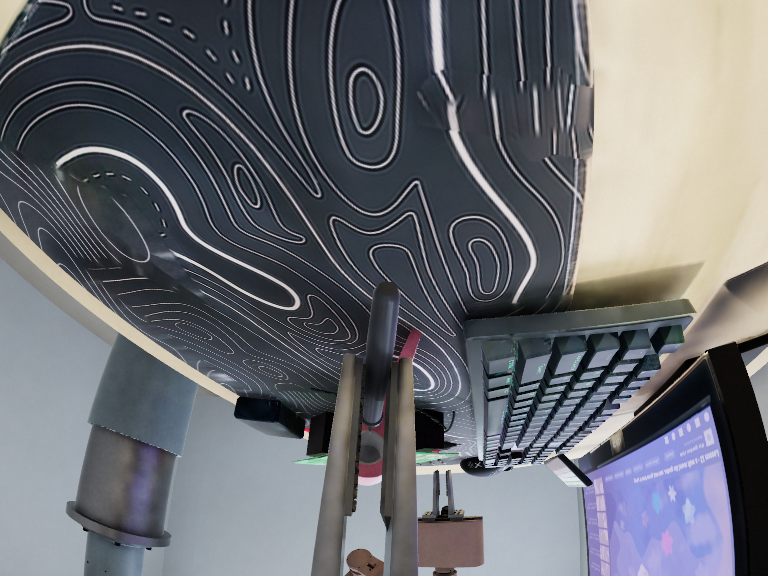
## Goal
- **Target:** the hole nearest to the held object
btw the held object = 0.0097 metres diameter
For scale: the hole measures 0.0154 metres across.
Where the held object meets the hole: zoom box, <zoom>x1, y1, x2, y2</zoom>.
<zoom>310, 380, 430, 500</zoom>
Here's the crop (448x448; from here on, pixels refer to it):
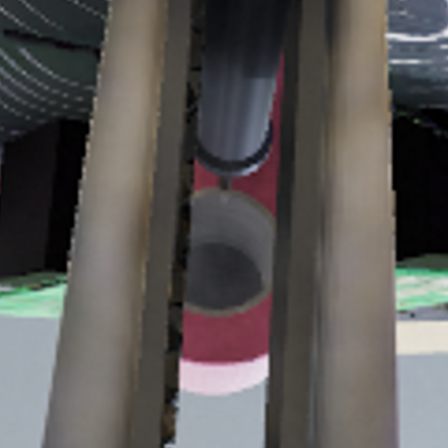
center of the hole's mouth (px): (217, 251)
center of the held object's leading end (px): (224, 189)
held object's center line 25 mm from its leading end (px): (232, 115)
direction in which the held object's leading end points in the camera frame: [-0.07, 0.68, 0.73]
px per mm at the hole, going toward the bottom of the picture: 7.5
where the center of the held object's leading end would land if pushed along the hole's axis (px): (223, 191)

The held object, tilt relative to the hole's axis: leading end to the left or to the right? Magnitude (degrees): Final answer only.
left, 1°

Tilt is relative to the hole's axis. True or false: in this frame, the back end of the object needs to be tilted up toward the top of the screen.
False

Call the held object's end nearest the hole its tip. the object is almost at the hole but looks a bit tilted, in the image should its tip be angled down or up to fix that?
its tip should be angled up.

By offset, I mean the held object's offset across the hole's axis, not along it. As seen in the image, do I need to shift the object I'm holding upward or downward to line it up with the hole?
downward

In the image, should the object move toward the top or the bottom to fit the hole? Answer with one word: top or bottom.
bottom

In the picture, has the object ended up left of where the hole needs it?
No
